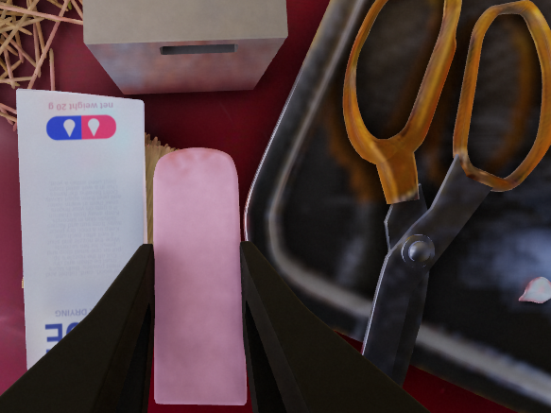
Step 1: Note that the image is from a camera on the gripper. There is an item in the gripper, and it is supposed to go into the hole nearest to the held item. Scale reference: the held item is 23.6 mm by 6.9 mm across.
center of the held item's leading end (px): [195, 149]
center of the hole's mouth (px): [199, 49]
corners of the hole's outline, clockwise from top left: [158, 46], [239, 43], [236, 52], [160, 54]
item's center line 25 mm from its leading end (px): [197, 238]
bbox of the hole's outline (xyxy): [158, 43, 239, 54]
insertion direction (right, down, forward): [-0.05, -1.00, 0.06]
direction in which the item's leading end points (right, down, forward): [-0.03, -0.98, 0.18]
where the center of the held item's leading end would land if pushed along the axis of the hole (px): [190, 36]

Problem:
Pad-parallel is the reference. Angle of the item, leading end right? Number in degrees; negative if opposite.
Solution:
0

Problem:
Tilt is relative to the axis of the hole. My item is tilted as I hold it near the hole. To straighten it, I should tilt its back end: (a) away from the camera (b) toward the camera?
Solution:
a

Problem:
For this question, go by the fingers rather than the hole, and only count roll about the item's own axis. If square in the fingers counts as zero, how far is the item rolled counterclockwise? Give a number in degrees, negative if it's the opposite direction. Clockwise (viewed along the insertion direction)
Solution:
8

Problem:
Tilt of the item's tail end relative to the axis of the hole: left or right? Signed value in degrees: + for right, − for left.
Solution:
-1

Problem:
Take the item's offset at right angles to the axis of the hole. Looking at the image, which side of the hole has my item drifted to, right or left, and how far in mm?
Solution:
Left, 2.5 mm

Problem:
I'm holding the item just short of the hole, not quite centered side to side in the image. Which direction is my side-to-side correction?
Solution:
Rightward.

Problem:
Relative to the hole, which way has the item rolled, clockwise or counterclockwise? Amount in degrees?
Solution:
8° counterclockwise

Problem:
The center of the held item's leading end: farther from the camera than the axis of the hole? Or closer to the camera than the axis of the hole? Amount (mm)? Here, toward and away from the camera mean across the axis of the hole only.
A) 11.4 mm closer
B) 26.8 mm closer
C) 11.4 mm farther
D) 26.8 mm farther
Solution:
A

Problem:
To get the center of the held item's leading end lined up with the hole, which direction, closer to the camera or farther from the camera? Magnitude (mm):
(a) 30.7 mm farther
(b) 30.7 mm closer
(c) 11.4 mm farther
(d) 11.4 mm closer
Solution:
c
